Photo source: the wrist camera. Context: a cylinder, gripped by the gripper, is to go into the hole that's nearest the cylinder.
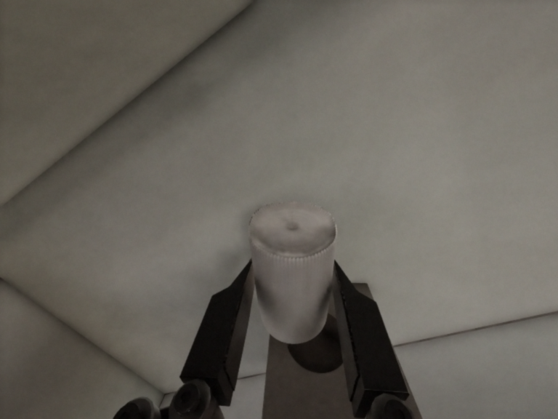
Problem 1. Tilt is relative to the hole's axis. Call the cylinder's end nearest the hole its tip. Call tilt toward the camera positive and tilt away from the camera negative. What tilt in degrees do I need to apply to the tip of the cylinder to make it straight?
+7.3°
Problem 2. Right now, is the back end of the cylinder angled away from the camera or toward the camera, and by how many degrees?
Toward the camera, 7.3 degrees
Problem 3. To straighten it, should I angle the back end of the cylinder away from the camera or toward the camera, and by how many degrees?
Away from the camera, 7.3 degrees
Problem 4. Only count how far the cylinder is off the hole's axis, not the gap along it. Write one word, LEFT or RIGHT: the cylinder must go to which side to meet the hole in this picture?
RIGHT
